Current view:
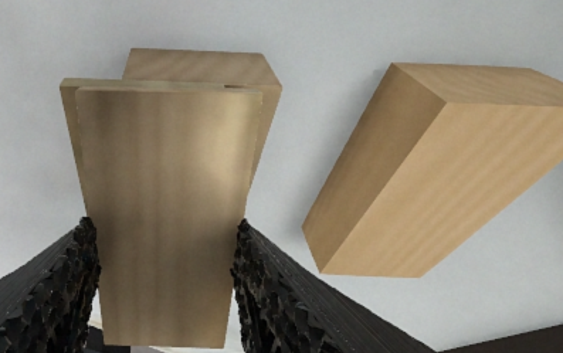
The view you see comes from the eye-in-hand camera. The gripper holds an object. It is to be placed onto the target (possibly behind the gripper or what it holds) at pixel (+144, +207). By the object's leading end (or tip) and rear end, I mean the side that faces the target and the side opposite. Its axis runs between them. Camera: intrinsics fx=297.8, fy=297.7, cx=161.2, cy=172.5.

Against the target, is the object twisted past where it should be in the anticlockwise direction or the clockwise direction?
anticlockwise
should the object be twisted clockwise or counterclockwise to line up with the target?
clockwise
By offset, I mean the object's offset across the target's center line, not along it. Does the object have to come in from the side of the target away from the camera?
No
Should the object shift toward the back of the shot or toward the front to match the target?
Toward the back
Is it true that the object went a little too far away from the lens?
No
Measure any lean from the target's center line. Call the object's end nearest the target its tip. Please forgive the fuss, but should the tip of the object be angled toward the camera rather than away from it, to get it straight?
Yes
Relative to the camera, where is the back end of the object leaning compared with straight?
Toward the camera
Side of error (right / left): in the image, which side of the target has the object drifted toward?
Right
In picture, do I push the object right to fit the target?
No
